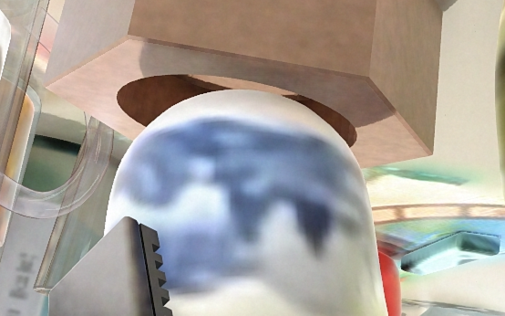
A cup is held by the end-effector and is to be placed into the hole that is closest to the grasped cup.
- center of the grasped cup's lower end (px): [238, 136]
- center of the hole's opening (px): [235, 121]
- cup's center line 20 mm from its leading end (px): [239, 213]
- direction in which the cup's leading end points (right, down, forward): [0.02, -0.76, 0.65]
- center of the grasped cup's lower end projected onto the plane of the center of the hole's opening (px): [244, 105]
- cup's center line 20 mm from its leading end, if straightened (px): [224, 220]
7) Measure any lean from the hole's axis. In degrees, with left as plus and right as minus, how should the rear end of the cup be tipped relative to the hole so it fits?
+8°
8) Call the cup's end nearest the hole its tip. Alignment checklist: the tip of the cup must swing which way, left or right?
right
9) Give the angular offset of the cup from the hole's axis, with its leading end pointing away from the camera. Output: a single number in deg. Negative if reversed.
17
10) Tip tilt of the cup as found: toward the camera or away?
As found, the tip is tilted 17° away from the camera.
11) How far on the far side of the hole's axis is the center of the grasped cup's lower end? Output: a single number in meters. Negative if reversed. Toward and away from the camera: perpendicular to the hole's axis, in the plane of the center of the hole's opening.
-0.0141
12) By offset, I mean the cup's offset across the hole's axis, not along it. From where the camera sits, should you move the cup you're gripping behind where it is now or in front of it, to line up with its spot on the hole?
Behind
